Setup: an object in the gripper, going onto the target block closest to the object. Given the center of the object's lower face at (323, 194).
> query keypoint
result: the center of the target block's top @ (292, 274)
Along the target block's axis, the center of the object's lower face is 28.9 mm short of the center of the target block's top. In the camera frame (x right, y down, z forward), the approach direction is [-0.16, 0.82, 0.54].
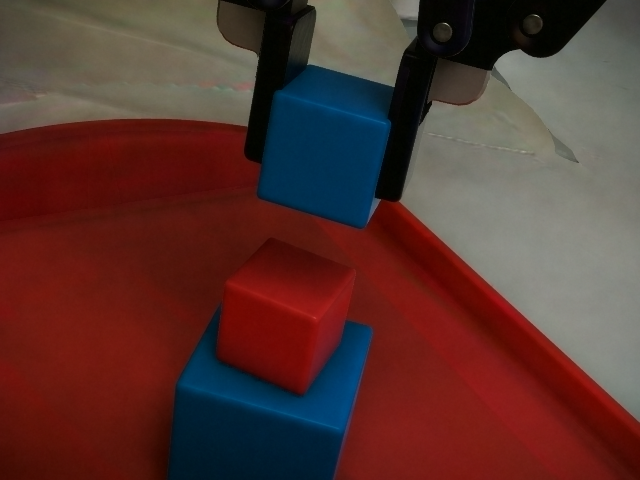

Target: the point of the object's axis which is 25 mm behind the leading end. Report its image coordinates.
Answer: (342, 106)
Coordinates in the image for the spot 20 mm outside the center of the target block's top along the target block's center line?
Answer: (303, 215)
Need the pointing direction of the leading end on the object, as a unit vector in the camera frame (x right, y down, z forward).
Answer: [-0.19, 0.87, 0.46]
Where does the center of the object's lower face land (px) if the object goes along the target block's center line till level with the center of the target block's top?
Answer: (307, 282)
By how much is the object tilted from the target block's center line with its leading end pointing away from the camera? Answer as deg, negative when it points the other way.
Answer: -5
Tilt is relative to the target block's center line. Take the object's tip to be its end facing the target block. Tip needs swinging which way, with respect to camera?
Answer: Away from the camera.
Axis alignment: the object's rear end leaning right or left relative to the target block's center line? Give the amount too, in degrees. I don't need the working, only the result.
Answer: right, 1°
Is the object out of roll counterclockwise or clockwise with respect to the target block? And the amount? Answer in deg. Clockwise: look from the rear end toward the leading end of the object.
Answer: counterclockwise, 7°
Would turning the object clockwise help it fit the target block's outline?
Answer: Yes.
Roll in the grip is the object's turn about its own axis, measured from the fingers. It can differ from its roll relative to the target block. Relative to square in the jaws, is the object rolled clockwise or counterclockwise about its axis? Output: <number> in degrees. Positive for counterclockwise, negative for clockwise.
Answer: -1
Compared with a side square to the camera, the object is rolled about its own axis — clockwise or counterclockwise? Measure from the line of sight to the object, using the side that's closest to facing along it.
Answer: clockwise
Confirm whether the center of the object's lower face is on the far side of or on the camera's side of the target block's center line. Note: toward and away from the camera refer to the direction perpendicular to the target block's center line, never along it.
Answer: camera's side
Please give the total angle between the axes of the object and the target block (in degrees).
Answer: 5°
